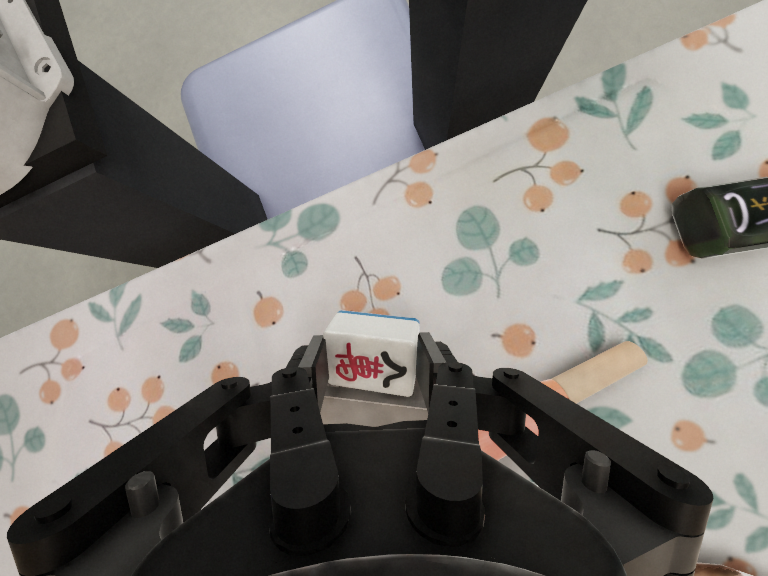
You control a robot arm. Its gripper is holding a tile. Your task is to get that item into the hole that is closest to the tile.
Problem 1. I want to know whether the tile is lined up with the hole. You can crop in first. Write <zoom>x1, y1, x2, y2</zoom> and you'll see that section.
<zoom>270, 290, 450, 470</zoom>
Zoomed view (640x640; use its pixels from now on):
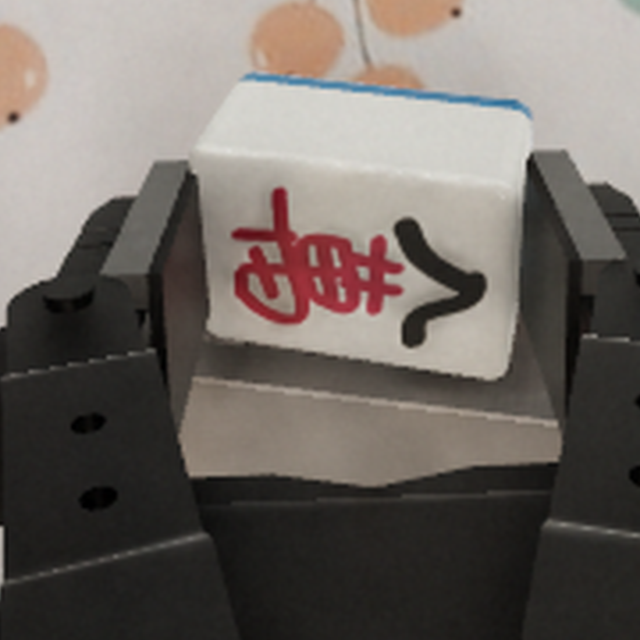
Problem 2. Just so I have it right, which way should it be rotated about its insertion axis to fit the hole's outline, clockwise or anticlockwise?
Anticlockwise
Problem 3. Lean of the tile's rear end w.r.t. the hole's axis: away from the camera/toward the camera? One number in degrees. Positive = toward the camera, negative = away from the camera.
+1
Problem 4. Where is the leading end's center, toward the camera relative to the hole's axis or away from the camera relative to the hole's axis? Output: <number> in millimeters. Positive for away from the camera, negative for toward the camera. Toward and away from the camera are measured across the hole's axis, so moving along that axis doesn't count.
-2.7
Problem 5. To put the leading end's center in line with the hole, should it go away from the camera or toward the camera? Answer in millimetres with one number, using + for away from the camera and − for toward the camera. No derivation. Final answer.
+2.7
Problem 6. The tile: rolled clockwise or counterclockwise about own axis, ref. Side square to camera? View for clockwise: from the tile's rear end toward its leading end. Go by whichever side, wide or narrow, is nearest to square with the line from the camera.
clockwise
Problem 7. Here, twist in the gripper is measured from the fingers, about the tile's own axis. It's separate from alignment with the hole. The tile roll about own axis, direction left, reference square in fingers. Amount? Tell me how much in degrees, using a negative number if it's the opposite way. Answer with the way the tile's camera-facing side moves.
+15
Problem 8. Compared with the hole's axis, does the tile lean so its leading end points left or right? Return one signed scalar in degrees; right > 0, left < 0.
+1
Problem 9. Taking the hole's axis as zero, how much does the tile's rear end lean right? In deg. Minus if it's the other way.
-1
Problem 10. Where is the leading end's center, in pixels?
(369, 310)
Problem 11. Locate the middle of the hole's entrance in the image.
(366, 305)
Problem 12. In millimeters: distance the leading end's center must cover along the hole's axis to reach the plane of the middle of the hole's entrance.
1.3 mm
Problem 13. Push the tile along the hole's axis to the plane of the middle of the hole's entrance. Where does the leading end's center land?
(369, 317)
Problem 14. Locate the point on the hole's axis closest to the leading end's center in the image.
(366, 298)
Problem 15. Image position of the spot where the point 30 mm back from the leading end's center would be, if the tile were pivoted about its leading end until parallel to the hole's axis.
(370, 135)
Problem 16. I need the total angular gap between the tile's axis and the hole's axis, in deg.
1°
